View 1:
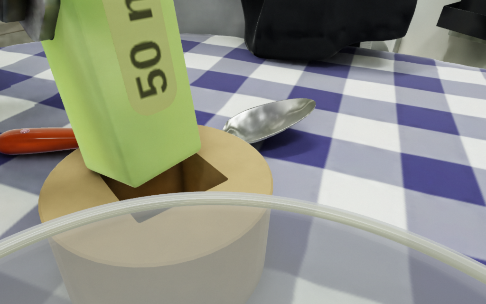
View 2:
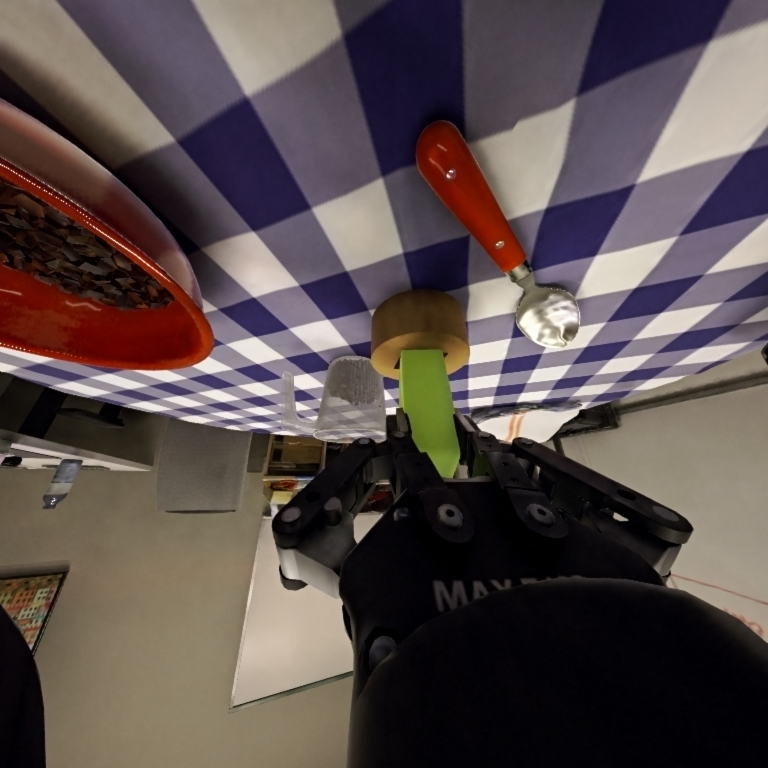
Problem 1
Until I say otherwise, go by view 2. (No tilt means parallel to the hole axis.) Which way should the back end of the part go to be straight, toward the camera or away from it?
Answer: Away from the camera, by 11°.
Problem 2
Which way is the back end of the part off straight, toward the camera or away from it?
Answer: Toward the camera, by 11°.
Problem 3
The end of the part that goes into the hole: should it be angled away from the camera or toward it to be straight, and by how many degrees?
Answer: Toward the camera, 11°
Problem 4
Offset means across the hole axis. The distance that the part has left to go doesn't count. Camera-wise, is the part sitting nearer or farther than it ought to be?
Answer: nearer
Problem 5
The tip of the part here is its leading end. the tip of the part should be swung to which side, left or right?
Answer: right
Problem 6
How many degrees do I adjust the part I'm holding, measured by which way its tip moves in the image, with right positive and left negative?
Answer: 2°
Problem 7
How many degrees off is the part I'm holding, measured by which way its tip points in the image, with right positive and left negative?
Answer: -2°
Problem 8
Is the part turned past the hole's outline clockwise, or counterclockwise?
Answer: counterclockwise
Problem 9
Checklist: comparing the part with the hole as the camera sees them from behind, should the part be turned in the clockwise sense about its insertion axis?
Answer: Yes
